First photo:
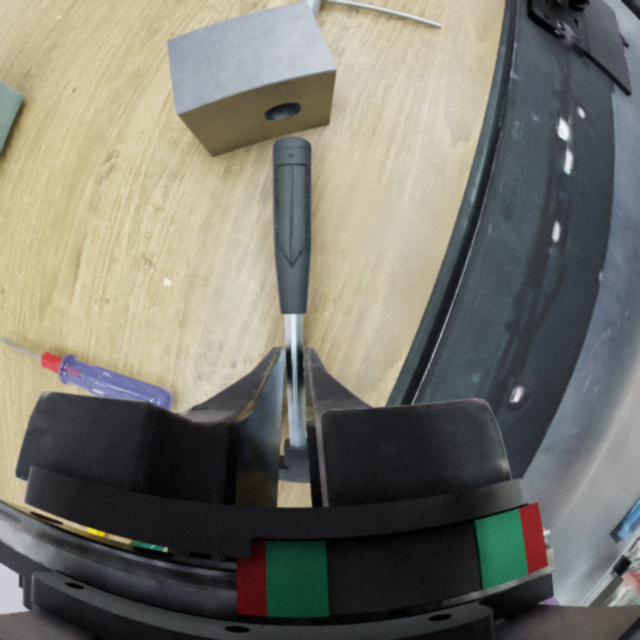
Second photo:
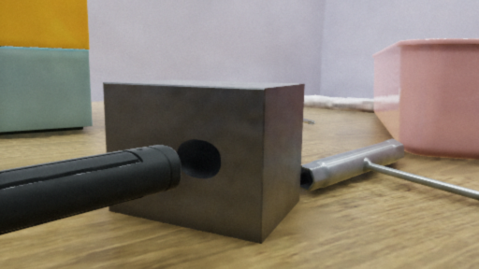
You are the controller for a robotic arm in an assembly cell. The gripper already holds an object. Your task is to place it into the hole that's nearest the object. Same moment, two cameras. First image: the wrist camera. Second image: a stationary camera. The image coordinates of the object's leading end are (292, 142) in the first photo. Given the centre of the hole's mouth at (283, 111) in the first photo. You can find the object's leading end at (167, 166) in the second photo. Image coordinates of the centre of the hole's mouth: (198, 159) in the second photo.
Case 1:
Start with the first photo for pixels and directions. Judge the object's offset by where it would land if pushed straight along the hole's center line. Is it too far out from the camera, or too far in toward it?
Too far in toward the camera, 1.8 mm.

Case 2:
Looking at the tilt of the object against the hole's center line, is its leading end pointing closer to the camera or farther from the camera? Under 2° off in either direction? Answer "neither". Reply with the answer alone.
Farther

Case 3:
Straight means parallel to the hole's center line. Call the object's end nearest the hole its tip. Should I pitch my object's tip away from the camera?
No.

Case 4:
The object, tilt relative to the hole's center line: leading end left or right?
Right

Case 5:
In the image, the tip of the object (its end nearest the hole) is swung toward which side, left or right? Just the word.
right

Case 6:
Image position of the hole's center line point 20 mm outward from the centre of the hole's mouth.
(292, 144)

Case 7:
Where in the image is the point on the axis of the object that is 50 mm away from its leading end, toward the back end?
(291, 241)

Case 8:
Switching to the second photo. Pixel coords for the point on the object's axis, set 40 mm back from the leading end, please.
(42, 192)

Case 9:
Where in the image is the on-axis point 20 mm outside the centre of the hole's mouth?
(167, 171)

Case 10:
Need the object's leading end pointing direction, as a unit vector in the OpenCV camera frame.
[0.63, -0.10, 0.77]

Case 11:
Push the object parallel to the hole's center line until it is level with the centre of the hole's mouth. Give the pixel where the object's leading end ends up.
(198, 154)

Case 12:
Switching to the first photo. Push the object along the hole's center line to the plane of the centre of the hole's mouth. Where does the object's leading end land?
(282, 109)

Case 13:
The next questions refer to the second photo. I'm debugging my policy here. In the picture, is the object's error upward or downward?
Upward
